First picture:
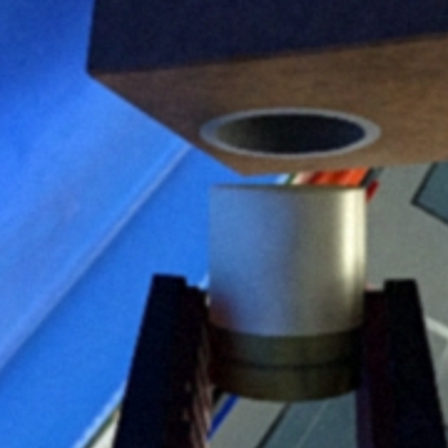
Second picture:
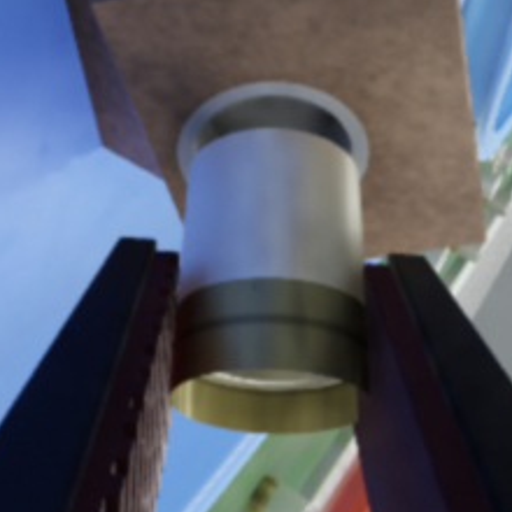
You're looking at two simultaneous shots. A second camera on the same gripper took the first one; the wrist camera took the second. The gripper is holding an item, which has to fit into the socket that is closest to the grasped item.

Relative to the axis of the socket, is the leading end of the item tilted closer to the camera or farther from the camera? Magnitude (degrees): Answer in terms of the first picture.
14° closer
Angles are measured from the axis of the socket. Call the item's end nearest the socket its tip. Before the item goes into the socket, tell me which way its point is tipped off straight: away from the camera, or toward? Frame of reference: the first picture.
Toward
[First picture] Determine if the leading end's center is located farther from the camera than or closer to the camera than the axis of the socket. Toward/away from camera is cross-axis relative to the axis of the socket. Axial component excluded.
closer
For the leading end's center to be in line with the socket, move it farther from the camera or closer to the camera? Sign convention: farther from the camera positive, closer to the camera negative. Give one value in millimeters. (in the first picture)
+5.8
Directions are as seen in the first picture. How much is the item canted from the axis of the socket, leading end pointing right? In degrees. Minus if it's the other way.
0
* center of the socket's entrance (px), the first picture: [290, 135]
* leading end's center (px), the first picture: [287, 186]
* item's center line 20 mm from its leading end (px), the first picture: [287, 316]
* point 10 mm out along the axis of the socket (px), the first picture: [290, 196]
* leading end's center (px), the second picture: [273, 174]
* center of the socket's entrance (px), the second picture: [272, 156]
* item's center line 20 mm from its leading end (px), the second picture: [271, 317]
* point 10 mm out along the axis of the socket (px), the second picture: [273, 206]
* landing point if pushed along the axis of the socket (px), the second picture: [272, 127]
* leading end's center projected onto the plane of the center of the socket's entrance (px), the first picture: [287, 125]
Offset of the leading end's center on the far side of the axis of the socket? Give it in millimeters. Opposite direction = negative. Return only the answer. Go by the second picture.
-5.8
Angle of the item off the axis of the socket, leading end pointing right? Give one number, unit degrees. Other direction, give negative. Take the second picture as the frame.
+1
